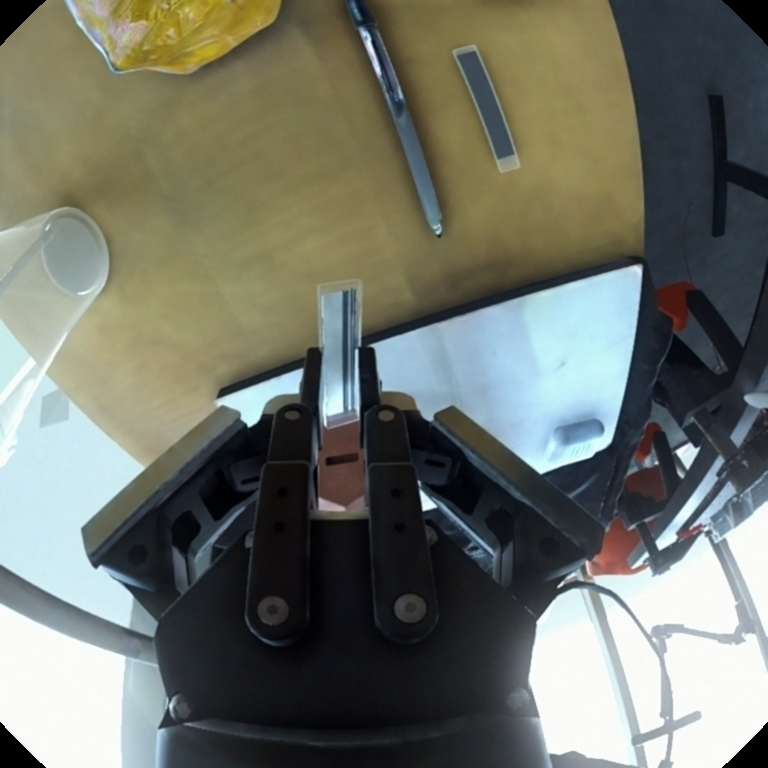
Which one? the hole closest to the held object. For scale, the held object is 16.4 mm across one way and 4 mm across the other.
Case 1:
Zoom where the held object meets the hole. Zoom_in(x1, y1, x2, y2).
zoom_in(210, 300, 410, 500)
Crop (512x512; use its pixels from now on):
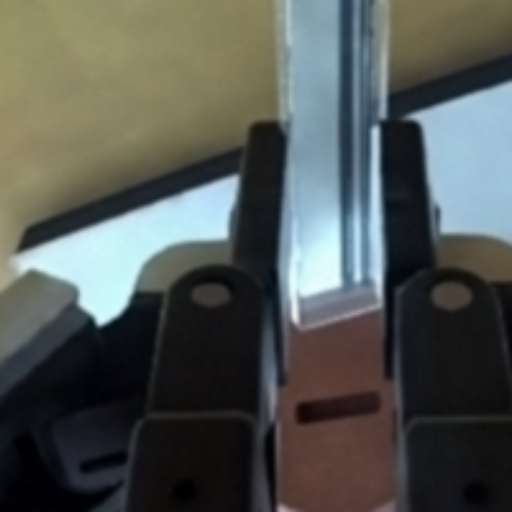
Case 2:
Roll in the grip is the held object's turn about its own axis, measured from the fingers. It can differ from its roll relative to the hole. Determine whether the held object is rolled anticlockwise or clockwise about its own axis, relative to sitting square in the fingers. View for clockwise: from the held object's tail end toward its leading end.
anticlockwise
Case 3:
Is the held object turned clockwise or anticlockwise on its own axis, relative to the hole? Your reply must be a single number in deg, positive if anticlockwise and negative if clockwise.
21
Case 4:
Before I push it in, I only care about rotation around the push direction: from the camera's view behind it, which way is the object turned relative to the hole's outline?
Counterclockwise
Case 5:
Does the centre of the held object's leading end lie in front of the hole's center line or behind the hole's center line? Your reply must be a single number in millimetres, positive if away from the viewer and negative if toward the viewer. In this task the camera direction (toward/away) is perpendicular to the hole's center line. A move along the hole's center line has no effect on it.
-6.0
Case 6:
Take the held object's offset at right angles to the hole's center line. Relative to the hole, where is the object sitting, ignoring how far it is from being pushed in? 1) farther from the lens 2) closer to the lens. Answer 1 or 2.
2
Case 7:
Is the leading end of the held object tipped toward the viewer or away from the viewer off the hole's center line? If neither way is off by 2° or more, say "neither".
neither
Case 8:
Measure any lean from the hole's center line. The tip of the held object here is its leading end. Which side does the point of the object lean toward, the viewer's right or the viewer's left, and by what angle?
The viewer's left, 12°
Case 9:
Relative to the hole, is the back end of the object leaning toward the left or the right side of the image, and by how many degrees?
Toward the right side, 12 degrees
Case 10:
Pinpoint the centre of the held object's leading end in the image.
(338, 313)
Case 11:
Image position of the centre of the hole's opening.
(337, 407)
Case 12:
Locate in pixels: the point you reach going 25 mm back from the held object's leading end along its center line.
(335, 200)
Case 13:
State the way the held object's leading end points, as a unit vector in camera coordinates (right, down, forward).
[-0.06, 0.80, 0.60]
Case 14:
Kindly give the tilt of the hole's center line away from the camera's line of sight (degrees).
38
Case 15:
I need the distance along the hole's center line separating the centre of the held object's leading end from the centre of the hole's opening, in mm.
33.3
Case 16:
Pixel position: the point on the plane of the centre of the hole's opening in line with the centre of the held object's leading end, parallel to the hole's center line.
(374, 418)
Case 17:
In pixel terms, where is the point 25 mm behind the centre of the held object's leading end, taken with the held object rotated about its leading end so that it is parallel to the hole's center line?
(304, 210)
